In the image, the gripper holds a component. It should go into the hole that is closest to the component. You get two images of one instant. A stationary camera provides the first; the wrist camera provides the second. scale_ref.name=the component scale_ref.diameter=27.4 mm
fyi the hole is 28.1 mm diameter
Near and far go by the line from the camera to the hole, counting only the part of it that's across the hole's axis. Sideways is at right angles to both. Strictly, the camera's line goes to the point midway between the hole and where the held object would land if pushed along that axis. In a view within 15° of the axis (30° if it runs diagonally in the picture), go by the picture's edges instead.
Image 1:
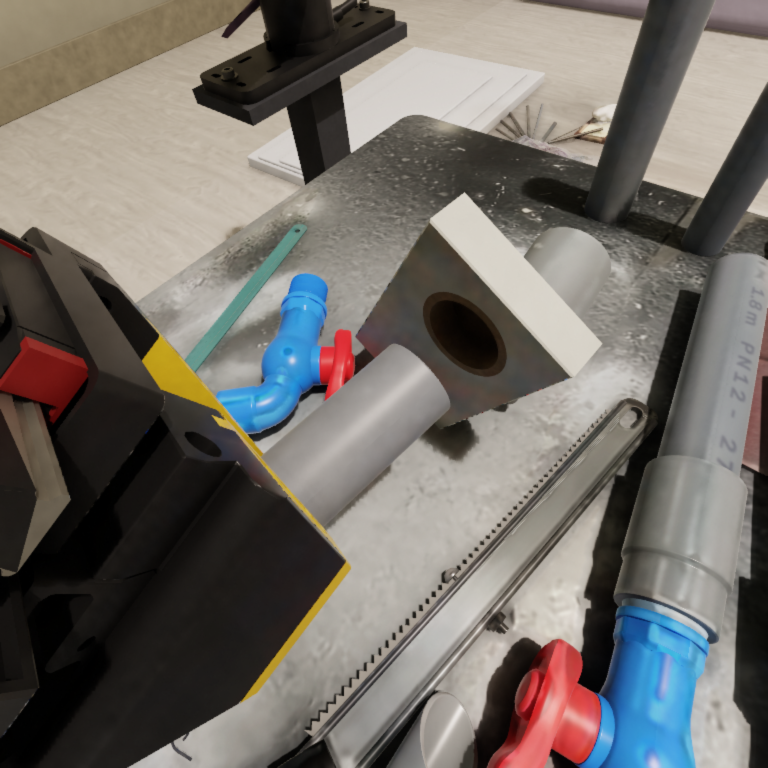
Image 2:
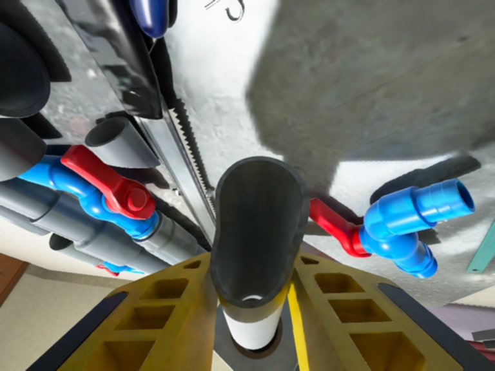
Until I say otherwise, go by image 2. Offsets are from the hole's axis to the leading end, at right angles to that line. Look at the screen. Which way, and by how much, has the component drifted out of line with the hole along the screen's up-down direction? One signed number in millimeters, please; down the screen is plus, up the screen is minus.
-0.9 mm

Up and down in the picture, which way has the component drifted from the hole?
Up

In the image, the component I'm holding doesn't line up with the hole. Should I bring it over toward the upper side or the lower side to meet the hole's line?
lower

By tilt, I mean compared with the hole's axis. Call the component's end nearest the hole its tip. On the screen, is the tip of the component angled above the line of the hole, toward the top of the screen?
No

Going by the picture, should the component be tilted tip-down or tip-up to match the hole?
tip-up

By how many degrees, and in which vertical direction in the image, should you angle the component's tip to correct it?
7° up

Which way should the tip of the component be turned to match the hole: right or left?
Right
